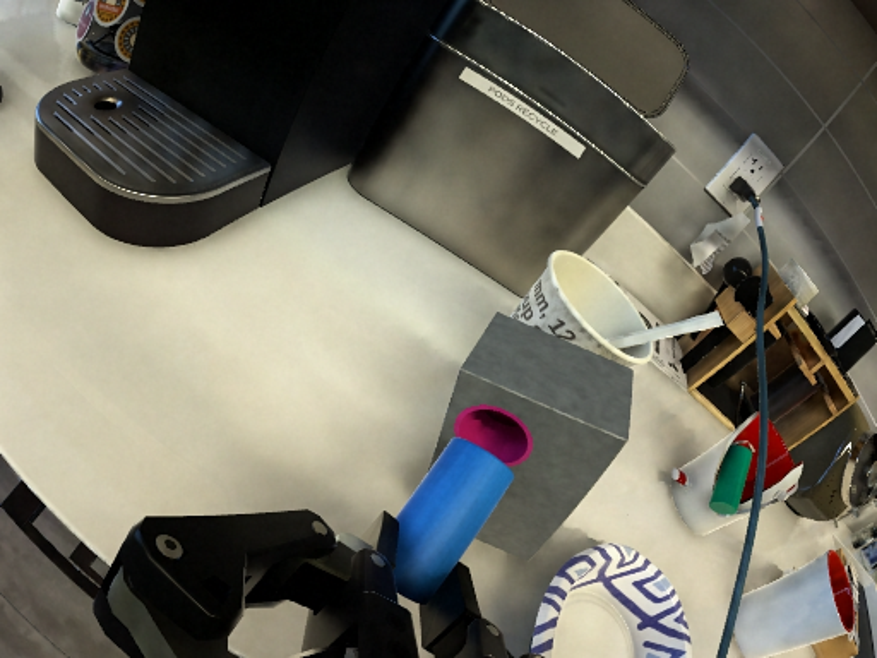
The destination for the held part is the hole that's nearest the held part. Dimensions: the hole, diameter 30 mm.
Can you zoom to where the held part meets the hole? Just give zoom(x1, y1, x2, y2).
zoom(330, 360, 600, 630)
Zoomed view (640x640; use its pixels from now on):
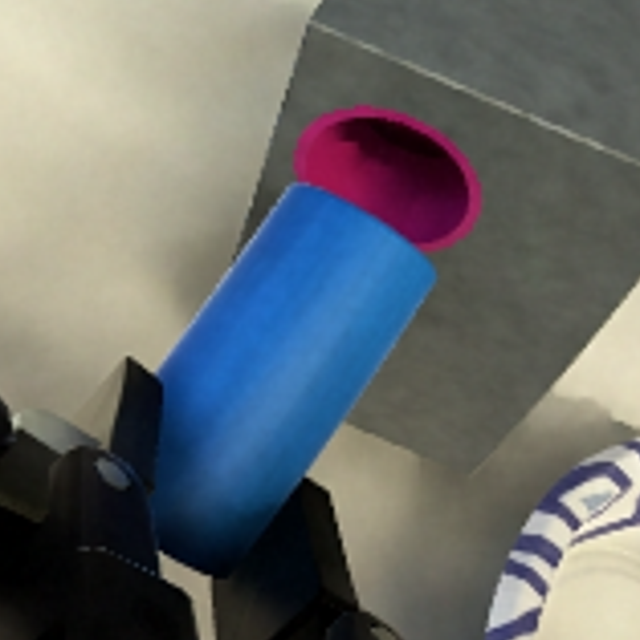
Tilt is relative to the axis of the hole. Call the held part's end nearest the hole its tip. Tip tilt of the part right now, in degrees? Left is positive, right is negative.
-8°
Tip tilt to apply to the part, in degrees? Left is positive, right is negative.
+8°
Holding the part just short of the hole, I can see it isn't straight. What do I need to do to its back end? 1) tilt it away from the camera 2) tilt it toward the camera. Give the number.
2
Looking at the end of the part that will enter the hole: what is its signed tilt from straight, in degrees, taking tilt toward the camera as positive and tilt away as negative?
29°
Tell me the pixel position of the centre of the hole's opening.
x=385, y=184
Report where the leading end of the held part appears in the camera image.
x=364, y=230
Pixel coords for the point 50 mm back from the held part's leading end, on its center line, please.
x=190, y=477
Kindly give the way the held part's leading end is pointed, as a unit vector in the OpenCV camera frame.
[0.56, -0.74, 0.37]
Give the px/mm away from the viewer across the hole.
3.9
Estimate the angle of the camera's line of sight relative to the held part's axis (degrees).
79°
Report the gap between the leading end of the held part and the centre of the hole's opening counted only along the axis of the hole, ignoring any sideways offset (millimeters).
11 mm
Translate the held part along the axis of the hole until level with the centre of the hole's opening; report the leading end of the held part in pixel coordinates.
x=385, y=185
